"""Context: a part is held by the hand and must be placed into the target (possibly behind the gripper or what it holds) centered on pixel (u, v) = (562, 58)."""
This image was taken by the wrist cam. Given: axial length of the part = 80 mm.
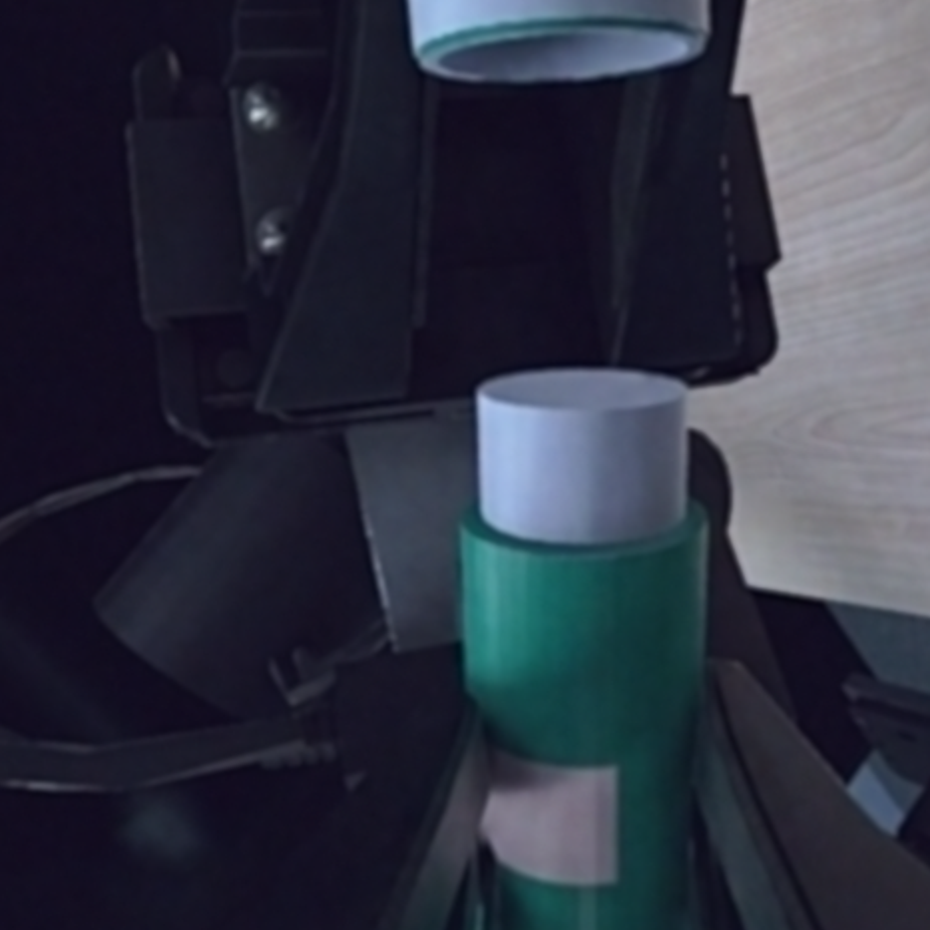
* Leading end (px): [583, 387]
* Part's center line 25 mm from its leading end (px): [584, 630]
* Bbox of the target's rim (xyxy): [437, 32, 687, 78]
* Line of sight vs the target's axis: 81°
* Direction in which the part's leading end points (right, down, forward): [0.00, -0.98, -0.21]
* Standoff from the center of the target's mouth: 29.3 mm
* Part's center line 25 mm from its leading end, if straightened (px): [597, 631]
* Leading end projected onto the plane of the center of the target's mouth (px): [564, 64]
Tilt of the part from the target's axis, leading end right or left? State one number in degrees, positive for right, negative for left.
3
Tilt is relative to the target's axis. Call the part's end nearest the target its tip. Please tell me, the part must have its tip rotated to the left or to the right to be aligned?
To the left.
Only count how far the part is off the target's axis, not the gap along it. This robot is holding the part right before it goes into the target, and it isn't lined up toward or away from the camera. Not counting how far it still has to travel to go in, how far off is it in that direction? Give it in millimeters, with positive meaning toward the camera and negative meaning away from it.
-3.4 mm
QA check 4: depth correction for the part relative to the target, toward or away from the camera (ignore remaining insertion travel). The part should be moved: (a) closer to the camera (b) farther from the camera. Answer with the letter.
a
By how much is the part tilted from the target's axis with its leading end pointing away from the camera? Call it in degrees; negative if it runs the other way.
-1
